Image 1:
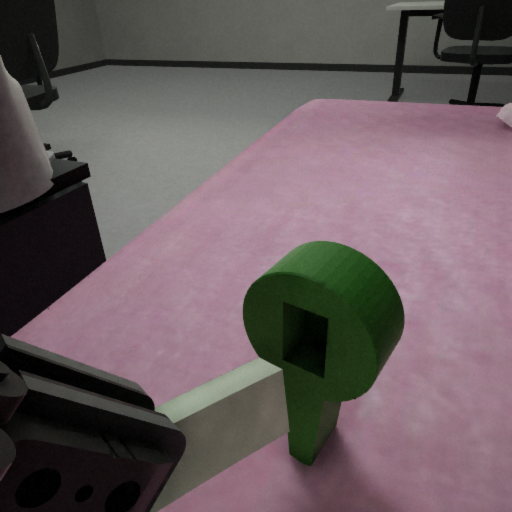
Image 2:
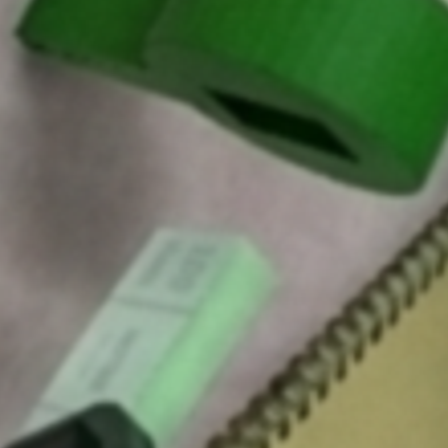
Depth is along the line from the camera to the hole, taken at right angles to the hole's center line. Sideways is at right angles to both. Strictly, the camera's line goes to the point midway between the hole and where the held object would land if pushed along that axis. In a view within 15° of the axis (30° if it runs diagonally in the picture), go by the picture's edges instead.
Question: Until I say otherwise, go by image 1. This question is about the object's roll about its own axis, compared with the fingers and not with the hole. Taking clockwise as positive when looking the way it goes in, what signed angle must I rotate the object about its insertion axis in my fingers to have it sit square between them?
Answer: 6.3°
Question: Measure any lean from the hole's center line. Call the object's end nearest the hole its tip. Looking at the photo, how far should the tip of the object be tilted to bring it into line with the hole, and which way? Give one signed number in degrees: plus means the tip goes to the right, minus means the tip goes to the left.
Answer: -17.5°
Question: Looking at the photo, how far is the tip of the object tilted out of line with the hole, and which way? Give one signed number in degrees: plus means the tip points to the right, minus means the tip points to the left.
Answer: 17.5°
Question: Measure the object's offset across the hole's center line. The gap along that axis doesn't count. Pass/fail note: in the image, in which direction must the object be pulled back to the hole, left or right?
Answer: Left
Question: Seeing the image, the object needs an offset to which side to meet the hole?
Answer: The left
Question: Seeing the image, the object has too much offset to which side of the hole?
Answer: The right
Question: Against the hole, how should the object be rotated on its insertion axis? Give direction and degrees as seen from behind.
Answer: Clockwise 14.2°
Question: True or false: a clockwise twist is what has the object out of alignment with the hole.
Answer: False
